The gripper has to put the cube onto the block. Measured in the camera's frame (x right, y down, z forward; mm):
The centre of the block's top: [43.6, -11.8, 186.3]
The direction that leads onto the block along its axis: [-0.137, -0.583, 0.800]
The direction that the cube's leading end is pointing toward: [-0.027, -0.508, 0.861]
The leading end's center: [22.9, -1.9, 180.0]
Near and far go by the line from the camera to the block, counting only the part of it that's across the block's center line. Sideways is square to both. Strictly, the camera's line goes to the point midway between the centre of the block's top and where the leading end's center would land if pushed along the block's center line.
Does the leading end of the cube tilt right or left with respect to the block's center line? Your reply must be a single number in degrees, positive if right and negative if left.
3.0

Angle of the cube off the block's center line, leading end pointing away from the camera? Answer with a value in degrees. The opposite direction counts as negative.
7.8

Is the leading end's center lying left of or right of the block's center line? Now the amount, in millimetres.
21.4 mm left
